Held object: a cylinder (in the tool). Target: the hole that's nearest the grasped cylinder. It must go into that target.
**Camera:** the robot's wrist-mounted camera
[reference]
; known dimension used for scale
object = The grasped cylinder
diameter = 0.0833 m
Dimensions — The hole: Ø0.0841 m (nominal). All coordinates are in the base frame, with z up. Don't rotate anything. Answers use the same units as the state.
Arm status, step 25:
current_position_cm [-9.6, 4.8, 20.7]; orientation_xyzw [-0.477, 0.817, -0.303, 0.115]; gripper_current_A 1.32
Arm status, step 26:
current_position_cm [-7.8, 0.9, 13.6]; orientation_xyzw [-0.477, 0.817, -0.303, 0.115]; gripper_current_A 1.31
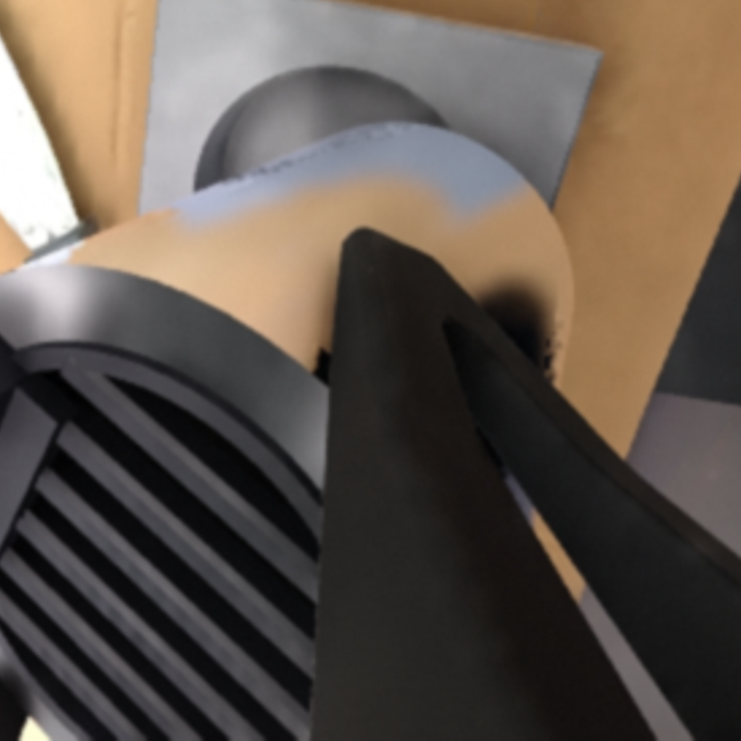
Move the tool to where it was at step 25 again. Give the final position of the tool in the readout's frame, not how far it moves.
[-9.6, 4.8, 20.7]
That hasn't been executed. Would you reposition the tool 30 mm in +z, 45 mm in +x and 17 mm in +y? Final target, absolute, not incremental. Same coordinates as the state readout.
[-3.3, 2.6, 16.6]
